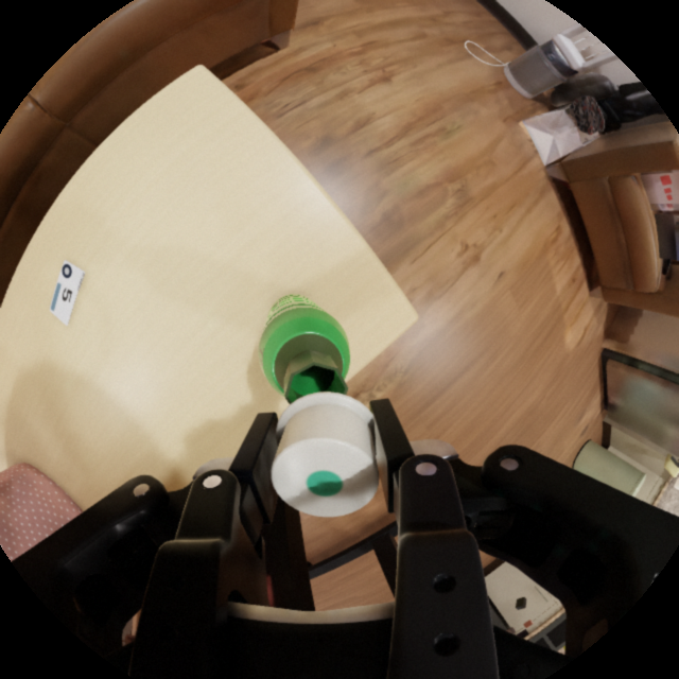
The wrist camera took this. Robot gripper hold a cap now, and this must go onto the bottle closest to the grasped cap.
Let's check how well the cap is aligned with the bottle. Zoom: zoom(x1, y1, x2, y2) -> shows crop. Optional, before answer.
zoom(220, 300, 420, 500)
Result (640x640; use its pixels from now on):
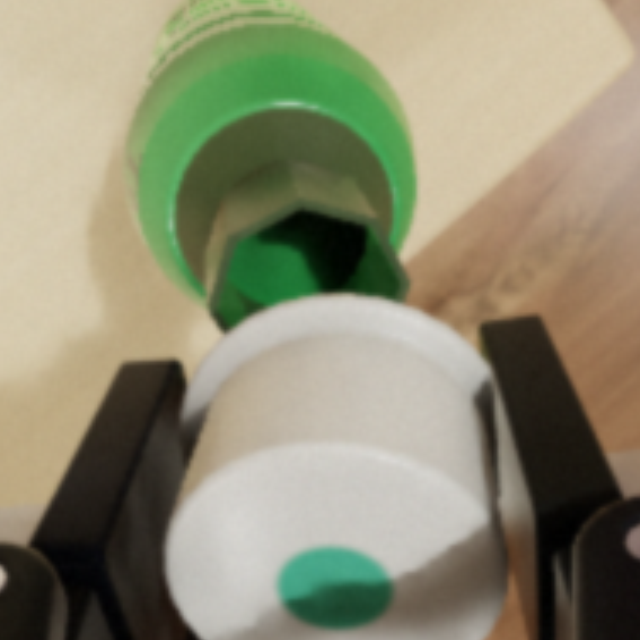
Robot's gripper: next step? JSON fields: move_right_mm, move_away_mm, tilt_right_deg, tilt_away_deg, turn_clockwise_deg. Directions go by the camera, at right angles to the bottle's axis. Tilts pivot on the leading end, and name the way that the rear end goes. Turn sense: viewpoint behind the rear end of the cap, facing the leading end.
{"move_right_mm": 1.2, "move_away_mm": -2.1, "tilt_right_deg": 12, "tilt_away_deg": 4, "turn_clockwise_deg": 0}
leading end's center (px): [346, 443]
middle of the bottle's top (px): [310, 296]
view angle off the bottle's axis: 25°
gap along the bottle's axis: 33.8 mm
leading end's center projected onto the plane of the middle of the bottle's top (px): [306, 312]
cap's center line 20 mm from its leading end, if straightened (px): [384, 563]
